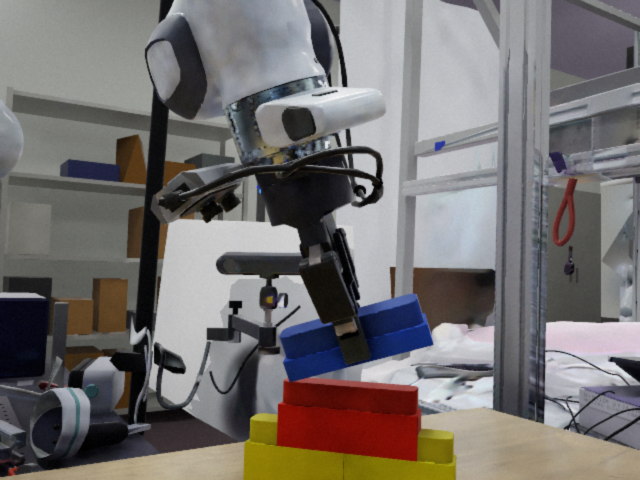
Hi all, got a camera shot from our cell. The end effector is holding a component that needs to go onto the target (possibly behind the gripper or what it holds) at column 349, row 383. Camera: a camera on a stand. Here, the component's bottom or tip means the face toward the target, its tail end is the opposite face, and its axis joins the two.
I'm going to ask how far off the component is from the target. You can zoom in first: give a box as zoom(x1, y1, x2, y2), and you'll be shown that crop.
zoom(220, 140, 560, 480)
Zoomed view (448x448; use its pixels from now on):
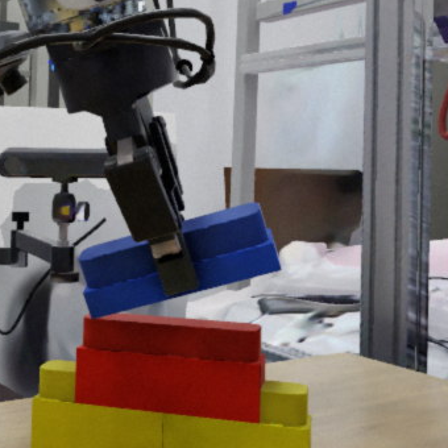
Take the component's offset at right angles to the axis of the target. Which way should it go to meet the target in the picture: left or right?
Left
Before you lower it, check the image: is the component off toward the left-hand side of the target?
No
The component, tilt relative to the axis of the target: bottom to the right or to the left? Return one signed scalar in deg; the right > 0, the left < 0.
+18
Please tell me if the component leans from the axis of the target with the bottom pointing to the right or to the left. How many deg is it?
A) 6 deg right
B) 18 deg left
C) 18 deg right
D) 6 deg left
C
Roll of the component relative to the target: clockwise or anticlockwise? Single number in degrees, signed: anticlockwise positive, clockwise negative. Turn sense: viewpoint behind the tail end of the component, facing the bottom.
+8
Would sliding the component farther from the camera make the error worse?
No
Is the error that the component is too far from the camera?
No
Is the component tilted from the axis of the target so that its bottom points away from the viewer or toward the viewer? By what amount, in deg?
13 deg away
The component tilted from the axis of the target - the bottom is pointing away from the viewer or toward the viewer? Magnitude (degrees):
13 deg away
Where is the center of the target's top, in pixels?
(171, 320)
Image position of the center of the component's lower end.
(185, 286)
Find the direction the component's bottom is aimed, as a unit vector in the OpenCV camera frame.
[0.30, 0.94, 0.14]
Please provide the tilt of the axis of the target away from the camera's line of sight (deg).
79
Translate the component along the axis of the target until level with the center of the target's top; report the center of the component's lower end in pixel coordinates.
(184, 328)
